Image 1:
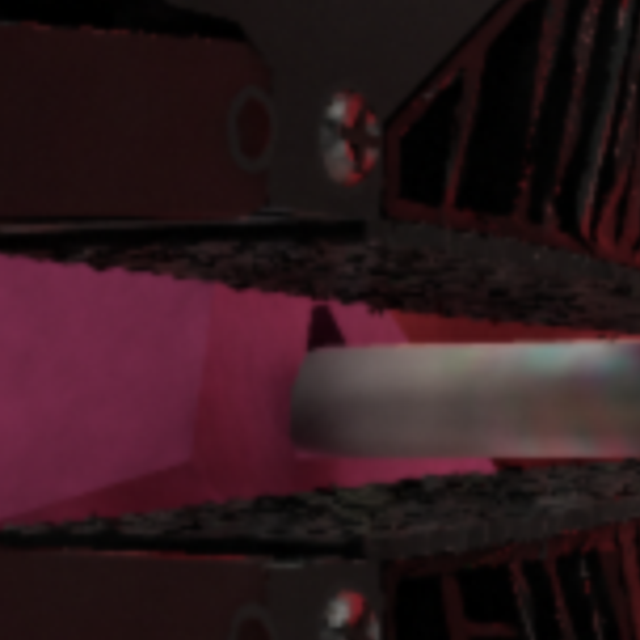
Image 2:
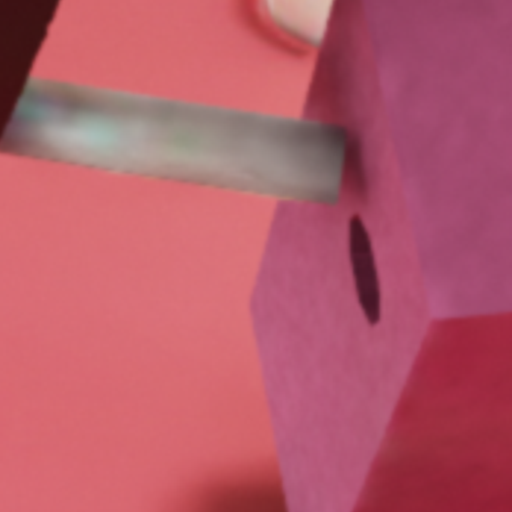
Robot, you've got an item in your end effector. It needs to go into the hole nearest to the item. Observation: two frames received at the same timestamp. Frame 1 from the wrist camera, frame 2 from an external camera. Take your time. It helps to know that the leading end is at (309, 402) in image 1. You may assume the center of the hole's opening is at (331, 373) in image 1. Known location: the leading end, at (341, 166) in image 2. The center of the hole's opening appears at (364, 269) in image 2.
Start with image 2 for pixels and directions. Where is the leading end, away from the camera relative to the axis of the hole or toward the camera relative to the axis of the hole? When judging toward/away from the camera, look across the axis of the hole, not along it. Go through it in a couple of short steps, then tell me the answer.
Image 2: leading end at (341, 166), hole at (364, 269)
Image 1: leading end at (309, 402), hole at (331, 373)
Let g be the gap along the axis, d the offset away from image 2's camera, and s the offset downward in image 2
s ≈ -9.7 mm
In image 2 it looks 1.2 mm out along the axis: 0.97 g + 0.23 d = 1.2
In image 1 it looks 1.7 mm across the axis (down is positive): 0.96 d - 0.29 s = 1.7
Solving: g = 1.5 mm, d = -1.2 mm
Answer: toward
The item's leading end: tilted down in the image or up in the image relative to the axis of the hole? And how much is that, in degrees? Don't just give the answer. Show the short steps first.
Leading end at (341, 166)
30 mm back along its center line: (20, 111)
If it were straight, that would be at (18, 195)
The difference has a component of 86.1 px up in the image
At about 10.99 px/mm, that's 86.1 / 10.99 = 7.8 mm
Its tail end leans asin(7.8 / 30) = 15° that way, so its leading end points down in the image
Answer: down, 15°
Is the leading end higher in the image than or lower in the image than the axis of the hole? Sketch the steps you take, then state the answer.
Leading end at (341, 166), hole at (364, 269)
Gap along the axis ≈ 1.5 mm
Pushed straight in, it lands at (357, 165)
Its miss has a component of 104.5 px up in the image
Scale that way ≈ 10.8 px/mm
Offset = 104.5 / 10.8 = 9.7 mm
Answer: higher
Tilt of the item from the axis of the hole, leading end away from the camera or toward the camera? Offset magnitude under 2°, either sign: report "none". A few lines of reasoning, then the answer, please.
If it were straight, the item would be seen about 77° from end-on
It's seen about 87° from end-on
Its tail end leans 87 - 77 = 10° away from the camera, so its leading end points toward the camera
Answer: toward
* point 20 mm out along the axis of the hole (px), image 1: (547, 308)
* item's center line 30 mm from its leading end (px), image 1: (637, 402)
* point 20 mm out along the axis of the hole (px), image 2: (152, 290)
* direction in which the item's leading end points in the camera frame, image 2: [0.99, 0.17, 0.02]
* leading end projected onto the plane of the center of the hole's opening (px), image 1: (292, 407)
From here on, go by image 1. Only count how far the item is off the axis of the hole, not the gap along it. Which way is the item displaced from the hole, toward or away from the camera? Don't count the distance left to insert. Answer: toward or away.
toward
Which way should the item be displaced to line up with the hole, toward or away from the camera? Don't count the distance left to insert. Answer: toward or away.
away
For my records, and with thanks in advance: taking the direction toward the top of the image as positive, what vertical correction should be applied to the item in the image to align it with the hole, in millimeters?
+1.7 mm
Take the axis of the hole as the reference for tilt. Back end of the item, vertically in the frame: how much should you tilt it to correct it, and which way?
13°, up
